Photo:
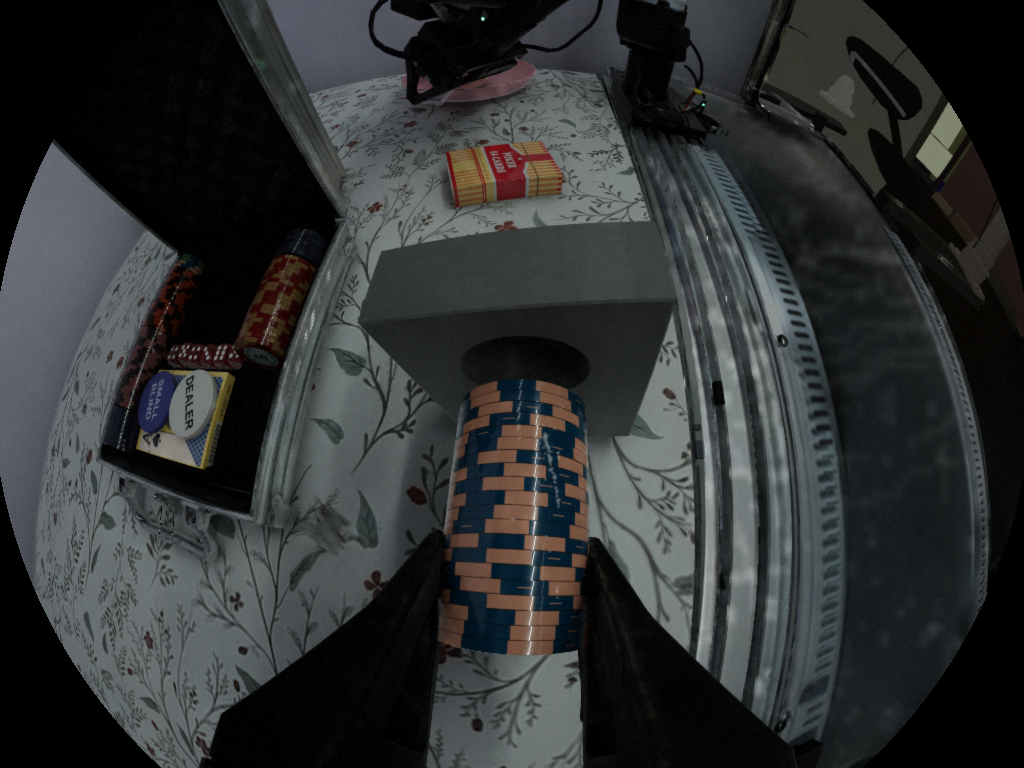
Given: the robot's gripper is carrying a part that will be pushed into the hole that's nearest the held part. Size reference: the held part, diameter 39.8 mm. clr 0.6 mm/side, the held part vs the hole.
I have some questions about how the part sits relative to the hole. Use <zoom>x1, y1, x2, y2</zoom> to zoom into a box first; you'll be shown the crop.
<zoom>210, 200, 760, 750</zoom>
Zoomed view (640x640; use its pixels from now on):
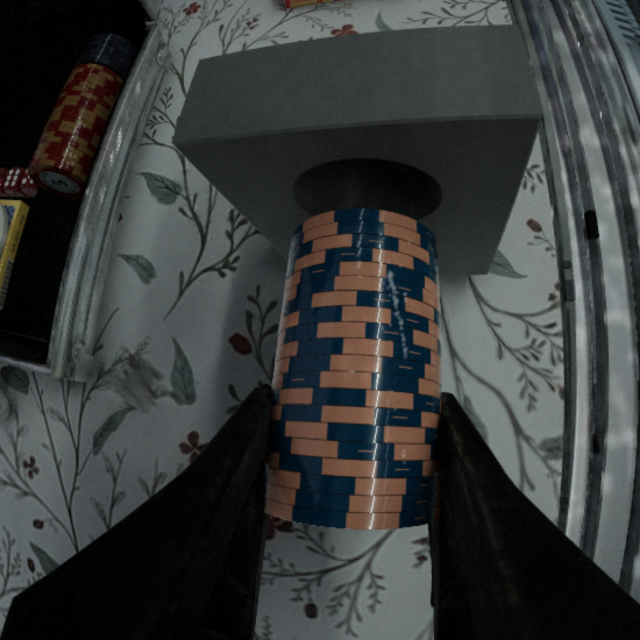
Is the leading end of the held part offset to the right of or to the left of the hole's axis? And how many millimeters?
left, 0.2 mm
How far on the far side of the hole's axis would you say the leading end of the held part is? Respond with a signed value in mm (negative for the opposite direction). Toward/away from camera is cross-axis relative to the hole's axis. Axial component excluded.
5.5
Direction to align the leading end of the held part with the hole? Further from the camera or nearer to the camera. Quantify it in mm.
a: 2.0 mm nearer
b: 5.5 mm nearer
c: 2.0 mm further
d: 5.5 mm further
b
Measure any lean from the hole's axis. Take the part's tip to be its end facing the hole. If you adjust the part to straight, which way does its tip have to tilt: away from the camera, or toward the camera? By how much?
Toward the camera, 9 degrees
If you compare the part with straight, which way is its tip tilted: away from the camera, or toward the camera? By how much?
Away from the camera, 9 degrees
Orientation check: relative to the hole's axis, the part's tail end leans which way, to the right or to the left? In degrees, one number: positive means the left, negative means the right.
0
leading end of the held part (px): (364, 248)
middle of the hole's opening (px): (366, 198)
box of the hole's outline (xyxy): [291, 158, 442, 227]
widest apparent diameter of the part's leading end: 146 px
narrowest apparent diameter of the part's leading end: 70 px
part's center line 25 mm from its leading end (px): (359, 337)
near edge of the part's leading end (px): (365, 207)
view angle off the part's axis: 62 degrees
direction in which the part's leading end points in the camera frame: [0.06, -0.84, 0.54]
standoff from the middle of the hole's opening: 12.5 mm
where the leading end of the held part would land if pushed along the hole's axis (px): (365, 207)
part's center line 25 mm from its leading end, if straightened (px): (360, 340)
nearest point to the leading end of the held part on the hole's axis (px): (365, 241)
